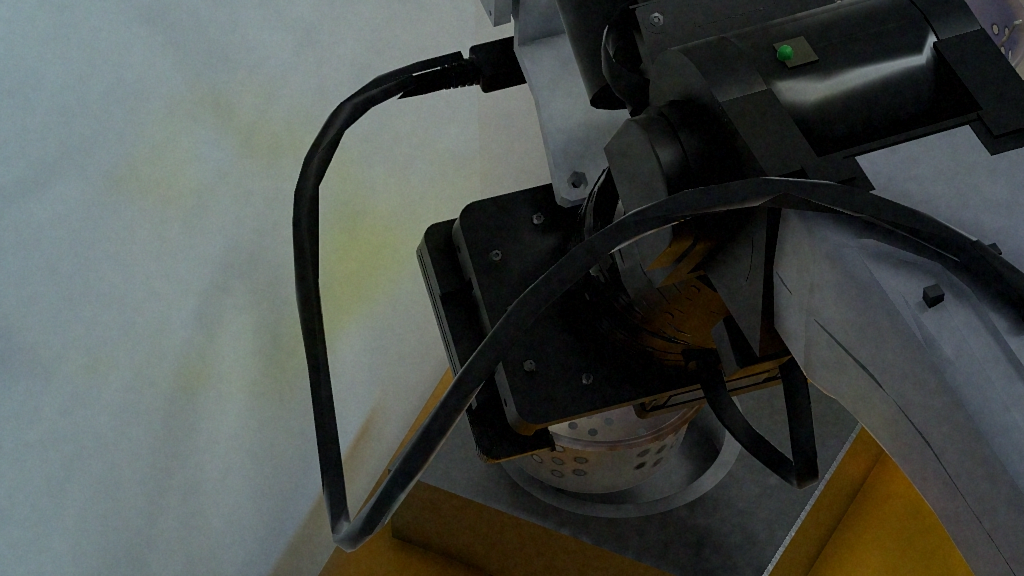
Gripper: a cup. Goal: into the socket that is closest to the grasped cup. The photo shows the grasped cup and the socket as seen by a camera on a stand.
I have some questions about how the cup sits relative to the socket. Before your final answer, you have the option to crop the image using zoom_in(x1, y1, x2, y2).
zoom_in(230, 26, 780, 576)
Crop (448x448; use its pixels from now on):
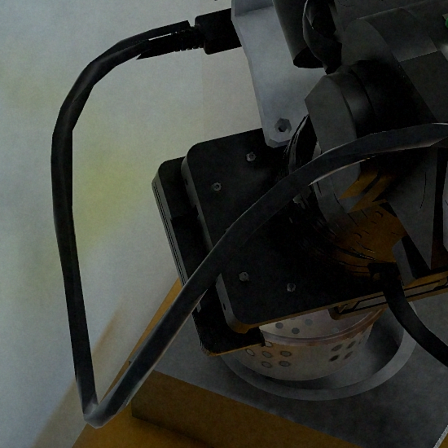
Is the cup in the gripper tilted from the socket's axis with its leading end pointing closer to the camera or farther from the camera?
Farther
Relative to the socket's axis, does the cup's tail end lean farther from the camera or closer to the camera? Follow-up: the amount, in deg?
Closer, 10 degrees
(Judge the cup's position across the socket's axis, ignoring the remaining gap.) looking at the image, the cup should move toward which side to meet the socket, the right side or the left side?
the right side
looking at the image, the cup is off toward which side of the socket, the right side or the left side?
the left side
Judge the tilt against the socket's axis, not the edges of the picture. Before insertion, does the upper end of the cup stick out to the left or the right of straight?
right
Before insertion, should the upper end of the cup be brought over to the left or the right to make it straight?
left
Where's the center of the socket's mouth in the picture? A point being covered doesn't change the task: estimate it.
(315, 325)
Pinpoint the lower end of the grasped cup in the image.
(292, 317)
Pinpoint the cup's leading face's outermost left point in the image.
(214, 314)
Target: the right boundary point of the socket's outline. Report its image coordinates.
(404, 325)
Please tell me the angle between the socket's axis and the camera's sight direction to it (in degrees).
45 degrees
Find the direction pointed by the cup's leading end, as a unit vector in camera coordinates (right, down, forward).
[-0.05, 0.60, 0.80]
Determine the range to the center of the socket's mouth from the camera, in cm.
109.4 cm
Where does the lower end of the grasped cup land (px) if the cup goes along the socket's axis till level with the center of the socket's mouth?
(292, 327)
